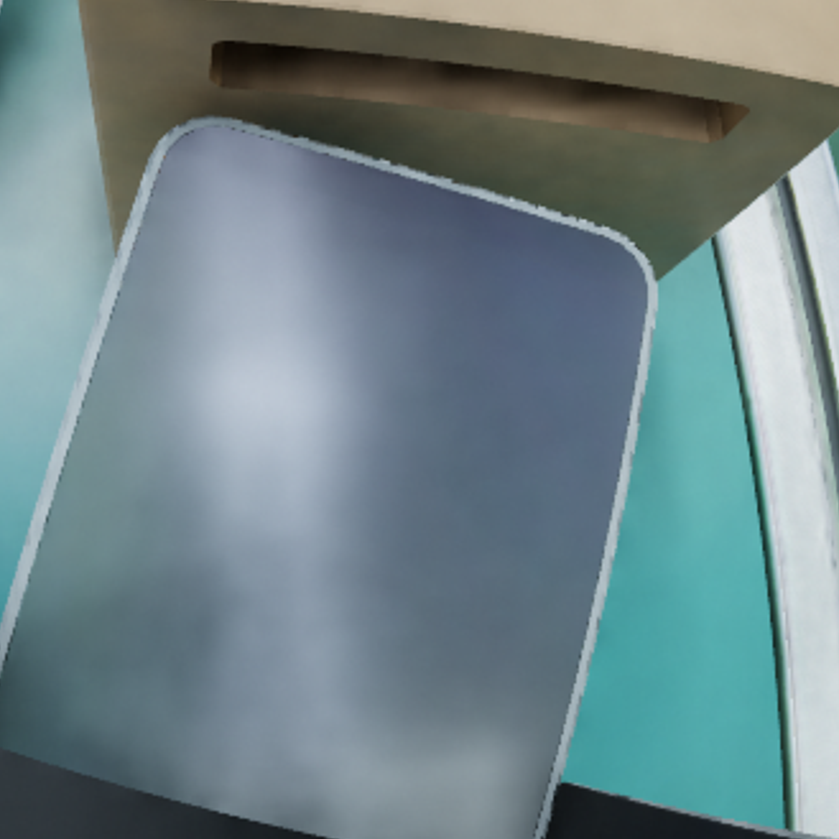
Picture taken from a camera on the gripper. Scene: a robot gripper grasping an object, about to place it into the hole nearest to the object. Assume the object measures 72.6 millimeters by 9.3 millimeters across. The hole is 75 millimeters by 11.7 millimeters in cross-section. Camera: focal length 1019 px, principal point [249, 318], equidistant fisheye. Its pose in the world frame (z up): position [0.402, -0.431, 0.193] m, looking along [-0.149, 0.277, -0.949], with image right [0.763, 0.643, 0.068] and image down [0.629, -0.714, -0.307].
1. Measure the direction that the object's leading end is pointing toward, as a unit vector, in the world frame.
[-0.42, 0.91, 0.04]
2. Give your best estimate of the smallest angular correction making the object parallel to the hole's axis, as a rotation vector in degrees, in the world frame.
[-2, -1, 12]
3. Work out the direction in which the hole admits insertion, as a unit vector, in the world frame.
[-0.60, 0.80, 0.00]
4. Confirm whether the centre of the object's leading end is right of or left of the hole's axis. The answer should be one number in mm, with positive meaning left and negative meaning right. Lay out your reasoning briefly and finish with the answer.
Leading end at [419, 182], hole at [491, 91]
Gap along the axis ≈ 8.3 mm
Pushed straight in, it lands at [418, 130]
Its miss has a component of 74.1 px left
Scale that way ≈ 7.18 px/mm
Offset = 74.1 / 7.18 = 10.3 mm
Answer: +10.3
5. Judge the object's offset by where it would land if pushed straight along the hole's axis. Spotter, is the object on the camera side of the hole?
No
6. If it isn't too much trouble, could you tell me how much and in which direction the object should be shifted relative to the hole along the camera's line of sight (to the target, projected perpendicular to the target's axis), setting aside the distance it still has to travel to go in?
10.4 mm toward the camera
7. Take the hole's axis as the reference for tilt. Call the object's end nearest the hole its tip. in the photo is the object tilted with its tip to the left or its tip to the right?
right
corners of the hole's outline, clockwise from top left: [211, 39], [754, 106], [717, 144], [208, 86]
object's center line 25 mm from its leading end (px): [379, 349]
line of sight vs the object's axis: 64°
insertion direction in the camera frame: [0.06, -0.95, 0.31]
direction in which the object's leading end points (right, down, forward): [0.26, -0.92, 0.28]
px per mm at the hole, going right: 7.4
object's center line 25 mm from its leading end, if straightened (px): [419, 354]
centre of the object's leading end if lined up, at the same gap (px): [494, 146]
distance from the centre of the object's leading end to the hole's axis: 14.7 mm
